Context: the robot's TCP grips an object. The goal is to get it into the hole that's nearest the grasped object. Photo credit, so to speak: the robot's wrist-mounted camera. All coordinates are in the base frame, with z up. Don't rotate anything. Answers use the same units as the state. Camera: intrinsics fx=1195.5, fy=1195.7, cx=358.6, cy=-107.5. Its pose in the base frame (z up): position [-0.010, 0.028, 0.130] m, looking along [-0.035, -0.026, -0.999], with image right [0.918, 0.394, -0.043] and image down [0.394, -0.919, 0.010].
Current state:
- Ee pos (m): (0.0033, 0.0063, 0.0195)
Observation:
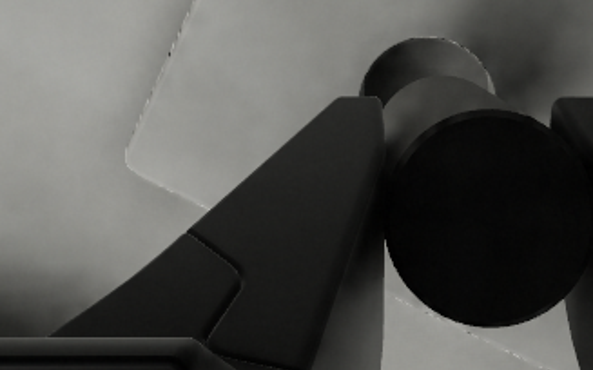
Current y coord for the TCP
0.0063 m
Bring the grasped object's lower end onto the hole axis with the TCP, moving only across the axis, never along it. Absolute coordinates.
(0.0008, 0.0081, 0.0195)
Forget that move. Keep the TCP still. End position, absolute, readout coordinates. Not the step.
(0.0033, 0.0063, 0.0195)
